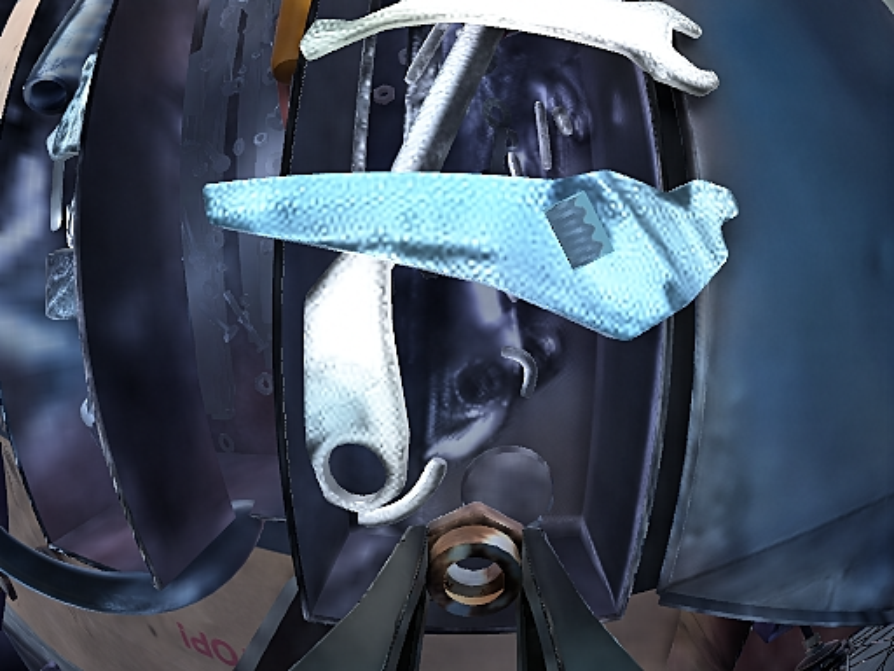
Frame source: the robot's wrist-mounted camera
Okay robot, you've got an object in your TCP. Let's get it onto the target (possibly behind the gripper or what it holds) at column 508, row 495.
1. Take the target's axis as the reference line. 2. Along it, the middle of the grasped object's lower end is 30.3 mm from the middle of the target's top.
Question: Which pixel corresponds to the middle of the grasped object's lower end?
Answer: (474, 547)

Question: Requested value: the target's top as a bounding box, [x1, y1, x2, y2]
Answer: [462, 453, 552, 531]

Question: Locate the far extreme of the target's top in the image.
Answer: (513, 532)

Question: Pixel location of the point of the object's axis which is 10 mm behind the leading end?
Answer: (474, 568)

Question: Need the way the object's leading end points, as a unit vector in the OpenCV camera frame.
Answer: [0.07, -0.01, 1.00]

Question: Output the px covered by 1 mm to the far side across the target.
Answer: 2.6

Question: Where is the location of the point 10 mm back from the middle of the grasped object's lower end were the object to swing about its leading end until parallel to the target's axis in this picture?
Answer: (475, 570)

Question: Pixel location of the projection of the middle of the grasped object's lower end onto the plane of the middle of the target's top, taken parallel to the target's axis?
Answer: (471, 495)

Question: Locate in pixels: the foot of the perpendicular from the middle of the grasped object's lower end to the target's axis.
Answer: (520, 546)

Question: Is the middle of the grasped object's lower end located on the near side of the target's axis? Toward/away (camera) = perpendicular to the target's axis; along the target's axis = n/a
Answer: Yes

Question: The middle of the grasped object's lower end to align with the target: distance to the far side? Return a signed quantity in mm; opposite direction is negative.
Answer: +2.2

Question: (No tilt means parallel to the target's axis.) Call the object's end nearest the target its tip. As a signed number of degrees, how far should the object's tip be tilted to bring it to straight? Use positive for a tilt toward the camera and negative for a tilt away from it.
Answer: +4°

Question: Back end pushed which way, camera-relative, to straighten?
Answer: Away from the camera.

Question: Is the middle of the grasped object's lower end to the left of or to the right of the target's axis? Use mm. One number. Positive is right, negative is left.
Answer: -11.9

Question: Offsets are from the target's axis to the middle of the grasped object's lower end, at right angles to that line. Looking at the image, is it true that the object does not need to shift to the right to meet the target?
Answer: No

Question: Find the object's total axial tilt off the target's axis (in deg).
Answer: 5
